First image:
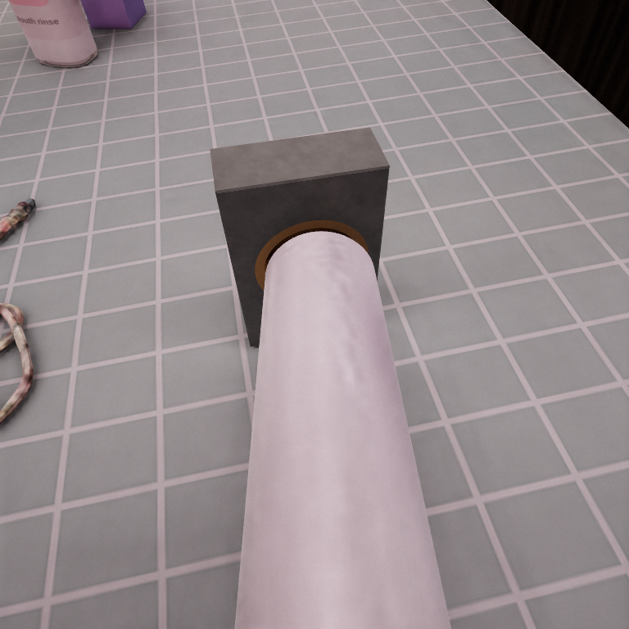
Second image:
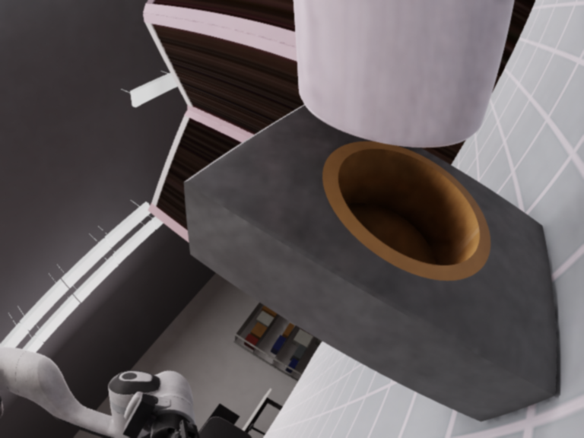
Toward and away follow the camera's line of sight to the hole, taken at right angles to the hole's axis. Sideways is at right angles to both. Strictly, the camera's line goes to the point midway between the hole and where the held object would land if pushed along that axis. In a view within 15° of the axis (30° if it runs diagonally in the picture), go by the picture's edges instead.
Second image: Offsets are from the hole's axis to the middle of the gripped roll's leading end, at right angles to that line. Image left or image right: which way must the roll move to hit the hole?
Image right
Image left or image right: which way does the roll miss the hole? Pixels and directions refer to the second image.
Image left
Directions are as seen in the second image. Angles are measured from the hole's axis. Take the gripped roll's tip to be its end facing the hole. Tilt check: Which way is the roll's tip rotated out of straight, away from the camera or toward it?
The tip is rotated 10° away from the camera.
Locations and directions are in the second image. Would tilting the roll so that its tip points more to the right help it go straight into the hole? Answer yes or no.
no
